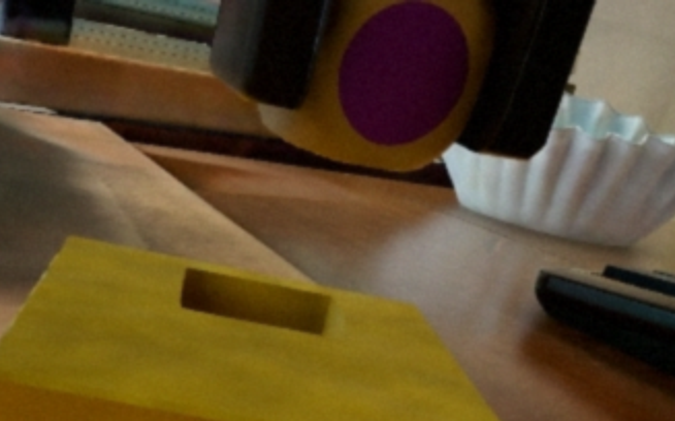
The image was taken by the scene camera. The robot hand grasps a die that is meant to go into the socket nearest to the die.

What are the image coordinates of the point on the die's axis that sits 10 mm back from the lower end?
(367, 59)
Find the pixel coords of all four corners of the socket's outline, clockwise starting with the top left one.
(183, 266), (333, 296), (354, 342), (179, 307)
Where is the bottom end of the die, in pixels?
(343, 143)
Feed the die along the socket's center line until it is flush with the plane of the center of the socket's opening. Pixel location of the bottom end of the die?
(300, 320)
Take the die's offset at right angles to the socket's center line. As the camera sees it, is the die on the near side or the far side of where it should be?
the near side
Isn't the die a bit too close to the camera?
Yes
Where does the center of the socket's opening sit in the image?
(263, 301)
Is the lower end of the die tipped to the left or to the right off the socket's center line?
Left
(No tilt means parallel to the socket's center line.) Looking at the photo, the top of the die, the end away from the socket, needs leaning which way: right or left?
left
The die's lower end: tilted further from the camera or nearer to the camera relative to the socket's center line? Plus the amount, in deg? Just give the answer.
Further, 7 degrees
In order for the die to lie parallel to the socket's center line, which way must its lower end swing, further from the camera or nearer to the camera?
Nearer
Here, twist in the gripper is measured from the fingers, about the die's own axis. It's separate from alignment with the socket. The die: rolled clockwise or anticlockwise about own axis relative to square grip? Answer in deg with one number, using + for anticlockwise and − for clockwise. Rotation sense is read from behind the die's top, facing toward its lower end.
6
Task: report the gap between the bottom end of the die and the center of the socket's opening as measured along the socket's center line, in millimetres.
23 mm
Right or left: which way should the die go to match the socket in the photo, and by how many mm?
Left, 5 mm
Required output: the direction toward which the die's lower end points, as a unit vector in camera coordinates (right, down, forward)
[-0.23, 0.85, 0.48]
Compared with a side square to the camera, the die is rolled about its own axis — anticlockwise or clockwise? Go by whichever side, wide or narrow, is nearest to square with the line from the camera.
Anticlockwise
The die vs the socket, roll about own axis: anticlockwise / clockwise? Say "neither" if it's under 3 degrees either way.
Anticlockwise
